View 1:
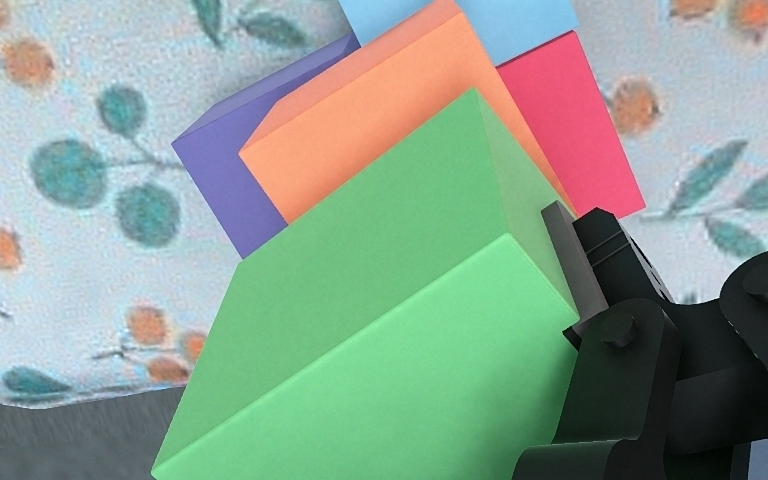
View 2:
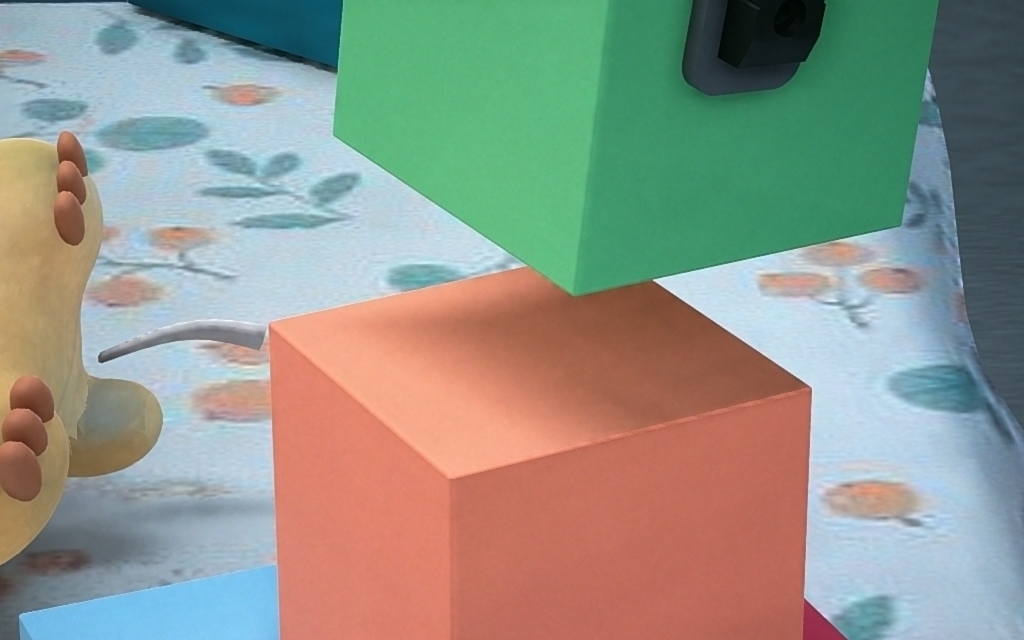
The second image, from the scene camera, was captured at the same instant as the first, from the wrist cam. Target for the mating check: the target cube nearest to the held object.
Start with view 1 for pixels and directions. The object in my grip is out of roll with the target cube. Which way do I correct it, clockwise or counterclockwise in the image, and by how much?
Clockwise, by 7°.
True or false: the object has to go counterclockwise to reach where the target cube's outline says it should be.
False.
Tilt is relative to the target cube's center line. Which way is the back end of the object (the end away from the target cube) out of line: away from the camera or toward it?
Away from the camera
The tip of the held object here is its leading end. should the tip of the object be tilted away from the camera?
yes
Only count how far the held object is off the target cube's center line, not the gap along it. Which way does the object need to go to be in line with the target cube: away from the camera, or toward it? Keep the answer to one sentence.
It needs to go toward the camera.
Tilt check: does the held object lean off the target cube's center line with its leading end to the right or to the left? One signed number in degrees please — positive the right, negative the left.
1
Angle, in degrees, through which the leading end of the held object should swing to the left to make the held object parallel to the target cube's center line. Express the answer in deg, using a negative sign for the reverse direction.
1
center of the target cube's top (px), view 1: (415, 193)
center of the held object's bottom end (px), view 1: (440, 284)
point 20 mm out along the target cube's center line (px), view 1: (416, 218)
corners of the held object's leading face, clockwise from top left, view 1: (236, 264), (473, 84), (643, 304), (414, 440)
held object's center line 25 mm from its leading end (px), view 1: (444, 343)
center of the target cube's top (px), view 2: (534, 352)
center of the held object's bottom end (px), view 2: (613, 181)
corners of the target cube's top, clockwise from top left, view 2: (264, 319), (607, 245), (816, 387), (448, 477)
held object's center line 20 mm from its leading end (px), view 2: (627, 72)
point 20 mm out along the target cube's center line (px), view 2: (534, 246)
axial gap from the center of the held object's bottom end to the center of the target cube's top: 30.0 mm
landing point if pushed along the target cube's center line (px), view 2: (611, 340)
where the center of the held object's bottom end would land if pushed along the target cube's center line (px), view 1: (435, 239)
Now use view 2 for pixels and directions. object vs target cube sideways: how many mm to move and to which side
13.5 mm, left
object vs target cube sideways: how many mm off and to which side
13.5 mm, right
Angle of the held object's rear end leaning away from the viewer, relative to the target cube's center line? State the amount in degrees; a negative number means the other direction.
-1
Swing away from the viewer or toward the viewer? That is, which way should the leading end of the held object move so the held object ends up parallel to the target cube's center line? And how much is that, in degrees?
1° toward
